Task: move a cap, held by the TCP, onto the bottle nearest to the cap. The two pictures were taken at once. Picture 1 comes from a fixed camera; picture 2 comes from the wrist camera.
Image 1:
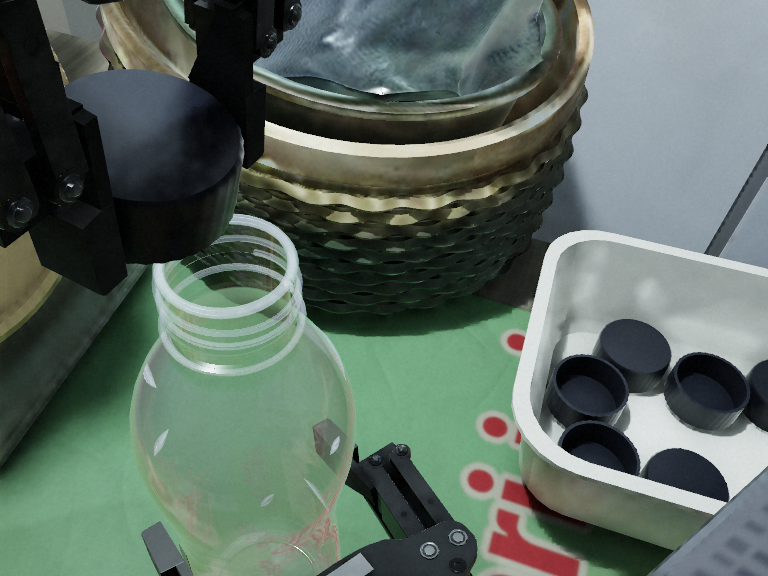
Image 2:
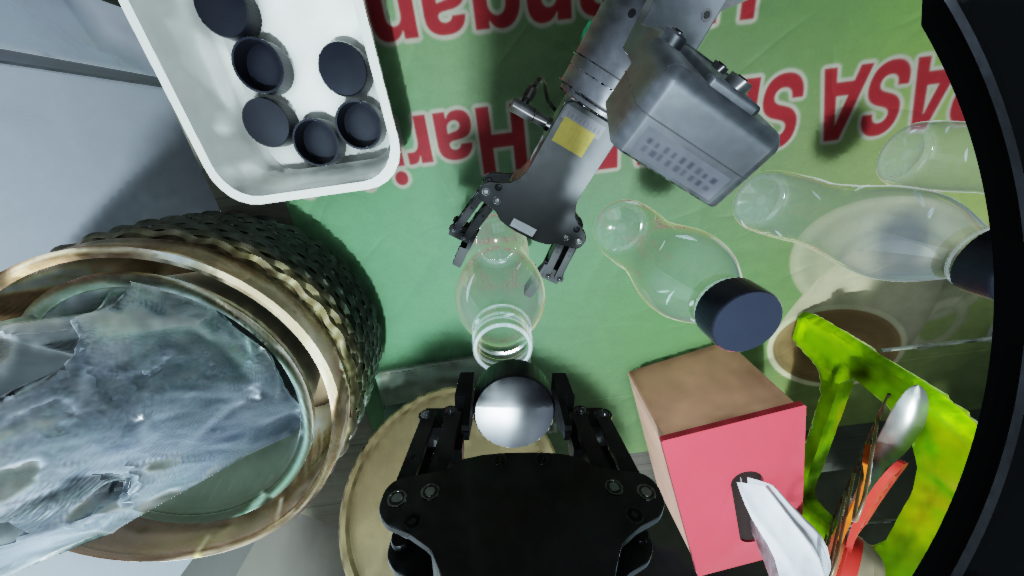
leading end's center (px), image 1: (142, 192)
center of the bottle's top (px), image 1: (226, 259)
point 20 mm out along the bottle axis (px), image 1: (218, 193)
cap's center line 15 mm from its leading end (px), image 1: (143, 141)
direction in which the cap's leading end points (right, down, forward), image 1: [-0.27, 0.59, 0.76]
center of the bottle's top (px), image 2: (502, 349)
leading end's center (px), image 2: (512, 394)
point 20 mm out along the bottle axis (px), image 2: (504, 372)
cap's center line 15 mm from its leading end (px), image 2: (514, 409)
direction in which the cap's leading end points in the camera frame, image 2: [-0.05, -0.21, 0.98]
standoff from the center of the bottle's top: 16.6 mm
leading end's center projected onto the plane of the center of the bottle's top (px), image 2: (510, 374)
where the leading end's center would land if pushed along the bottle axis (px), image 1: (154, 246)
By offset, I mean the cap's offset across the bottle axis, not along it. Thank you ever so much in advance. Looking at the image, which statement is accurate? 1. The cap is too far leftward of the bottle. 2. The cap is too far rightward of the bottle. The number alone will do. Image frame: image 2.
2
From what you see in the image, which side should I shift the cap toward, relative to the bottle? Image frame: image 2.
The left
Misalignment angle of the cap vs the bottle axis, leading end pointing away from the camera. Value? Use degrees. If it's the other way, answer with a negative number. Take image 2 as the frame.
+12
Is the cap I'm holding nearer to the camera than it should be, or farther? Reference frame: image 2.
It's farther than it should be.
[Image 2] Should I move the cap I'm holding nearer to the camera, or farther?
I should move it nearer.
